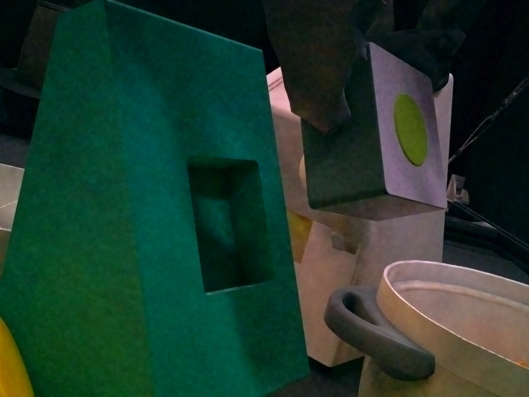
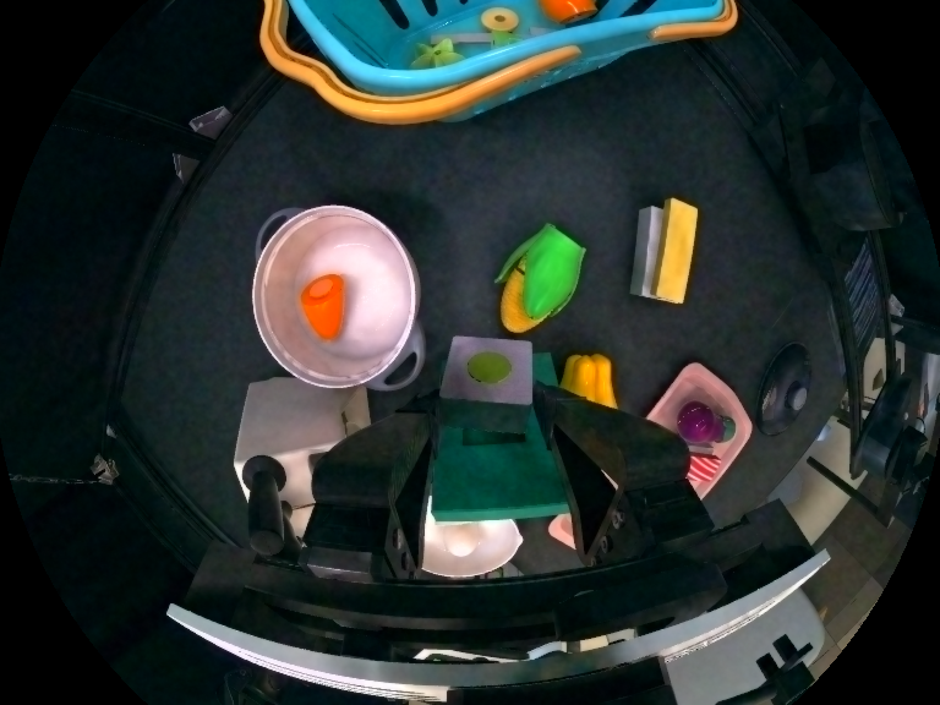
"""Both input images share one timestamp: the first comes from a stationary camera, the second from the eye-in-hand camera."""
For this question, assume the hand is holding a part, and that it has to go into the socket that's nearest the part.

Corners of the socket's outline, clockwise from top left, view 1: (185, 154), (257, 160), (275, 281), (204, 296)

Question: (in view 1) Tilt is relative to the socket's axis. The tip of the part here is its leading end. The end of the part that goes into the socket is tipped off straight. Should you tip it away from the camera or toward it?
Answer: toward

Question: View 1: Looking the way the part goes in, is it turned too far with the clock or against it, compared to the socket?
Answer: With it

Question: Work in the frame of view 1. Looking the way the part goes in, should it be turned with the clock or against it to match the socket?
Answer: Against it
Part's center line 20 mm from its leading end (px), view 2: (489, 368)
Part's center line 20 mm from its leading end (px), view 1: (406, 130)
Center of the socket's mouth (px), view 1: (233, 222)

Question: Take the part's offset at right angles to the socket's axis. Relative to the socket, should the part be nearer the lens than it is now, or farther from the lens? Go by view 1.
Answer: Nearer
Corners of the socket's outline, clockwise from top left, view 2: (460, 393), (521, 389), (528, 441), (459, 446)
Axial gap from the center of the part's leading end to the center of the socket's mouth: 35.0 mm
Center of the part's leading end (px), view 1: (337, 148)
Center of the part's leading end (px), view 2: (488, 398)

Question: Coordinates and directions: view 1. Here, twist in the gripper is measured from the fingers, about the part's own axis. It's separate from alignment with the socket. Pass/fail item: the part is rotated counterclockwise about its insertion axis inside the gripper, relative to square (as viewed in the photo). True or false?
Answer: False
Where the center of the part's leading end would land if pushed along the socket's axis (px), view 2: (490, 438)
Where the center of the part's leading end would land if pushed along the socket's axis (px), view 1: (229, 172)
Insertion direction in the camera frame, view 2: [0.09, 0.73, 0.68]
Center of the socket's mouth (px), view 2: (492, 416)
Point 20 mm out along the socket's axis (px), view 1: (294, 211)
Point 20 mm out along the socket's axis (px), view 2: (491, 394)

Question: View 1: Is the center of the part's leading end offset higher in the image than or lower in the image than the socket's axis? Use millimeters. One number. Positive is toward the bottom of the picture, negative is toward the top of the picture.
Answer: -14.5

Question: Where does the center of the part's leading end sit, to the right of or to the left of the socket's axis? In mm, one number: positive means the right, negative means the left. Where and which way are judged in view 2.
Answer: -1.7

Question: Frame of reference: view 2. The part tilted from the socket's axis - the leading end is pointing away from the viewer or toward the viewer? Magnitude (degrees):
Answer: Away, 1°
